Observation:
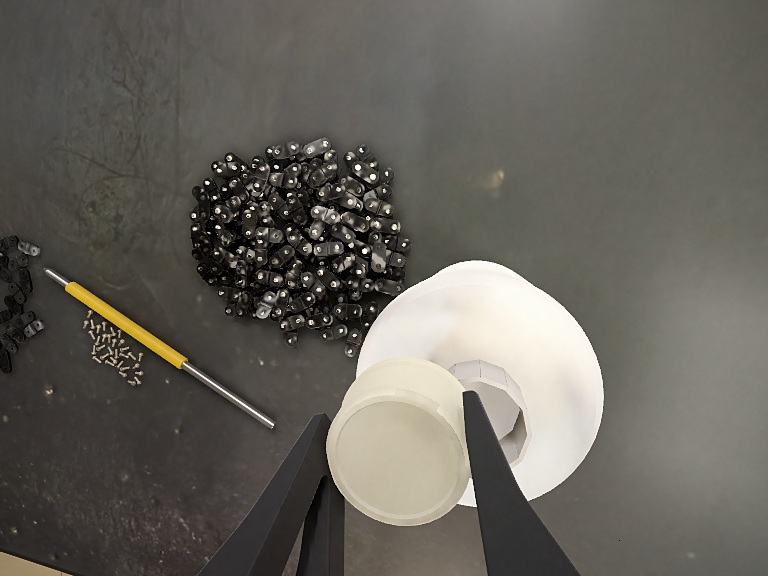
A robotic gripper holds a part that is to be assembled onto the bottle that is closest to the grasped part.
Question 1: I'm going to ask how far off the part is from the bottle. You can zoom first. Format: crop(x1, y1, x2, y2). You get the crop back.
crop(270, 216, 630, 576)
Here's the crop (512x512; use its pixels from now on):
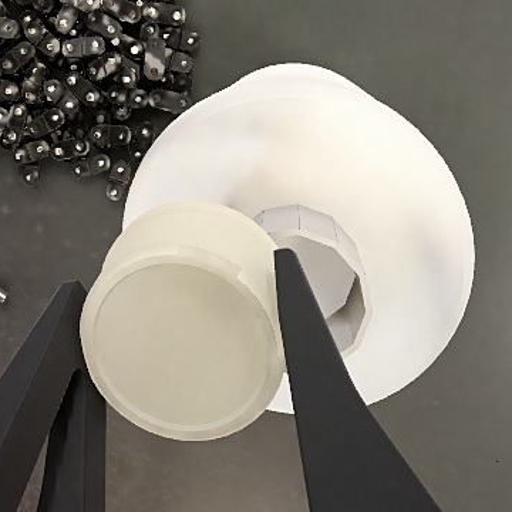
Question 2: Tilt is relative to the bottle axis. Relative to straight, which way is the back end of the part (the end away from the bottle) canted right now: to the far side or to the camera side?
Far side
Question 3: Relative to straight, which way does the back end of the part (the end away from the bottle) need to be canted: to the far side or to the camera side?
Camera side
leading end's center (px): (197, 289)
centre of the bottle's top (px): (294, 301)
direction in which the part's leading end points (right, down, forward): [0.19, -0.12, 0.98]
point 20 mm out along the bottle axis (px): (295, 345)
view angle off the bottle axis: 22 deg
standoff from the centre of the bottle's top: 4.0 mm
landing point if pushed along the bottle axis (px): (199, 282)
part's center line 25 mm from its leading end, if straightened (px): (176, 343)
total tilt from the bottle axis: 2 deg
